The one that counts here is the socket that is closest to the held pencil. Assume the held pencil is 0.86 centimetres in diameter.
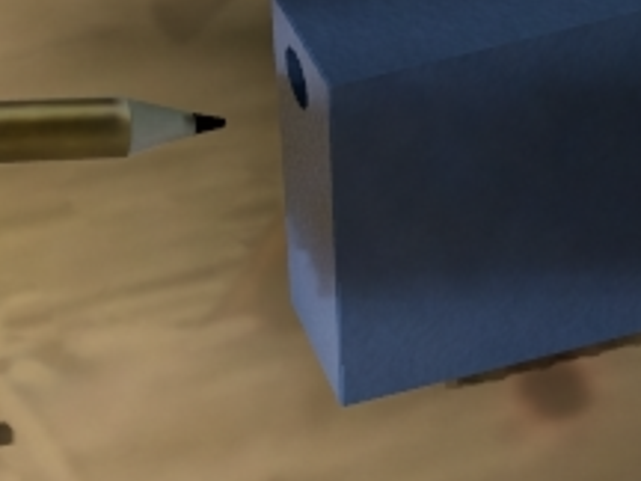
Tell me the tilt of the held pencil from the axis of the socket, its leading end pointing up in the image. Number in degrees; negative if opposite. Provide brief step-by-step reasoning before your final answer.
Leading end at x=227, y=122
20 mm back along its center line: x=85, y=128
If it were straight, that would be at x=87, y=157
The difference has a component of 28.6 px up in the image
At about 7.27 px/mm, that's 28.6 / 7.27 = 3.9 mm
Its tail end leans asin(3.9 / 20) = 11° that way, so its leading end points down in the image
Final answer: -11
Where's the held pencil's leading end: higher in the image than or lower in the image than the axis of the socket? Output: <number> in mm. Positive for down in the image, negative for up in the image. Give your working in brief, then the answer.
Leading end at x=227, y=122, socket at x=296, y=78
Gap along the axis ≈ 12.0 mm
Pushed straight in, it lands at x=310, y=102
Its miss has a component of 26.6 px down in the image
Scale that way ≈ 7.13 px/mm
Offset = 26.6 / 7.13 = 3.7 mm
Final answer: 3.7
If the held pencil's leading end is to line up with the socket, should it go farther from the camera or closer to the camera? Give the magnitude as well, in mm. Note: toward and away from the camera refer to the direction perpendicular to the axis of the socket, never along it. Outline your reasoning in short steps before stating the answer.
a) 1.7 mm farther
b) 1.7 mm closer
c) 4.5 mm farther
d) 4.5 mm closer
Leading end at x=227, y=122, socket at x=296, y=78
Gap along the axis ≈ 12.0 mm
Pushed straight in, it lands at x=310, y=102
Its miss has a component of 7.5 px closer to the camera
Scale that way ≈ 1.68 px/mm
Offset = 7.5 / 1.68 = 4.5 mm
Final answer: c
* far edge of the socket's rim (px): x=289, y=80
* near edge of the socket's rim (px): x=304, y=75
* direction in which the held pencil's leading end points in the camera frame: [0.99, -0.04, 0.11]
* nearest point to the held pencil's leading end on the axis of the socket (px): x=215, y=98
